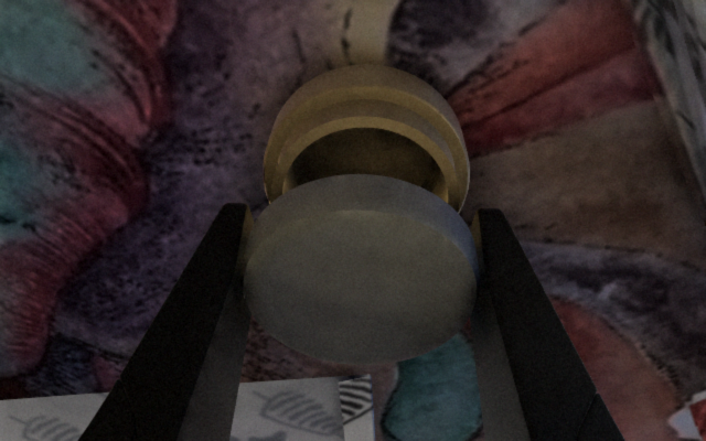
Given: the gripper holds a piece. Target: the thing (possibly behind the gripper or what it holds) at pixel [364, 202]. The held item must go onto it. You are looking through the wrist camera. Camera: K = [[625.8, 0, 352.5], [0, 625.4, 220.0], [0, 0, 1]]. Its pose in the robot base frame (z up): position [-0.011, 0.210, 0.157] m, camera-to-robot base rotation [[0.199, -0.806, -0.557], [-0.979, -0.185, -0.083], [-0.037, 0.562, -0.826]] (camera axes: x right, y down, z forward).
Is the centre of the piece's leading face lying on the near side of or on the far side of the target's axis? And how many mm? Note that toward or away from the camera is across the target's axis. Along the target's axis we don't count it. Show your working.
Leading end at [360, 261], target at [364, 202]
Gap along the axis ≈ 8.6 mm
Pushed straight on, it lands at [362, 232]
Its miss has a component of 30.2 px to the far side
Scale that way ≈ 4.56 px/mm
Offset = 30.2 / 4.56 = 6.6 mm
So: far side, 6.6 mm
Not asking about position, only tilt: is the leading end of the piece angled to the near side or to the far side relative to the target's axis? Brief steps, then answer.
Leading end at [360, 261]
10 mm back along its center line: [358, 306]
If it were straight, that would be at [359, 300]
The difference has a component of 6.5 px to the far side
At about 4.68 px/mm, that's 6.5 / 4.68 = 1.4 mm
Its back end leans asin(1.4 / 10) = 8° that way, so its leading end points to the near side
So: near side
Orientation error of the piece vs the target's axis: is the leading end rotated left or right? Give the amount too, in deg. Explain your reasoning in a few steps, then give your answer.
Leading end at [360, 261]
10 mm back along its center line: [358, 306]
If it were straight, that would be at [359, 300]
The difference has a component of 0.0 px right
At about 6.22 px/mm, that's 0.0 / 6.22 = 0.0 mm
Its back end leans asin(0.0 / 10) = 0° that way
So: 0°
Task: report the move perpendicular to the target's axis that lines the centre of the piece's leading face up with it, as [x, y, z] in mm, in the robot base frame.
[6.6, 0.9, 0.0]
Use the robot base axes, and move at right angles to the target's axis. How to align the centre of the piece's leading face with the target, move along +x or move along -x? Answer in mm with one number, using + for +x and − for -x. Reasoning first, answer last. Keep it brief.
Move right ≈ 0.2 mm, along [0.18, -0.98, 0.00]
Move to the far side ≈ -6.6 mm, along [-0.98, -0.18, 0.00]
x: 0.2 × 0.18 + -6.6 × -0.98 = 6.5 mm
So: +6.5
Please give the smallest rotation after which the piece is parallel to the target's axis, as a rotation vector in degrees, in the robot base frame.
[-1, 8, 0]
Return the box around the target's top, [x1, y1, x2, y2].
[270, 116, 460, 275]
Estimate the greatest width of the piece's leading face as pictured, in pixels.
229 px
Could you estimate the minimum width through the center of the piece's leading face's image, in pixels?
160 px
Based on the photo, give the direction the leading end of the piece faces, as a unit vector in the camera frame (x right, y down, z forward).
[0.04, -0.67, 0.74]
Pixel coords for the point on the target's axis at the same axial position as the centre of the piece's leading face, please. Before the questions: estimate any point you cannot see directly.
[363, 230]
